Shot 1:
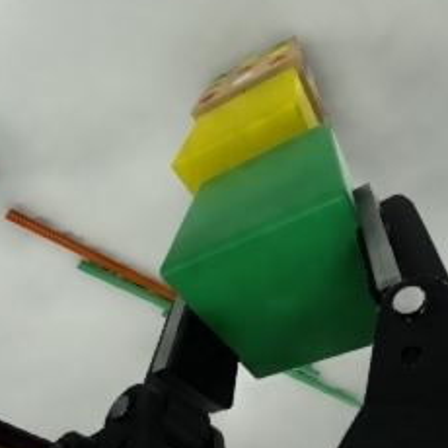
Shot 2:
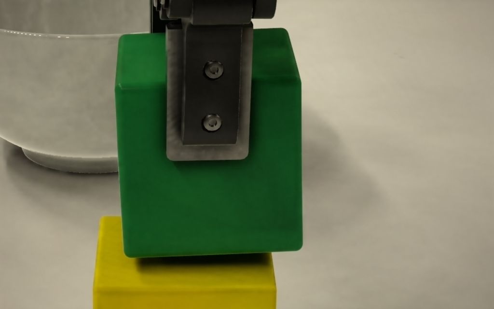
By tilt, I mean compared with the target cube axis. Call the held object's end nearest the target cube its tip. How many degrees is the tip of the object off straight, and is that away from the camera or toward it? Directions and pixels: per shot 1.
3°, away from the camera

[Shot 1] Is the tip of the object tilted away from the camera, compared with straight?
Yes

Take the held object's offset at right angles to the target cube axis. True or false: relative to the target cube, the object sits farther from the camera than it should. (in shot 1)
True

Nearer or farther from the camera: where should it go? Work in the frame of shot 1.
nearer

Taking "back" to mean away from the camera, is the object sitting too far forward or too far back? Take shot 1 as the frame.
too far back

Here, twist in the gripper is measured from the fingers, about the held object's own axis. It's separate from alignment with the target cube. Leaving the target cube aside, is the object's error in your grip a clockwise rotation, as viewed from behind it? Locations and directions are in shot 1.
Yes

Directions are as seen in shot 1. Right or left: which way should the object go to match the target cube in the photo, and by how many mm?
Left, 10.5 mm

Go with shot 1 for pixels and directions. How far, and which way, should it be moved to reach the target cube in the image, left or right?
10.5 mm left

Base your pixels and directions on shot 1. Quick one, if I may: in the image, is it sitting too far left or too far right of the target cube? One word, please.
right
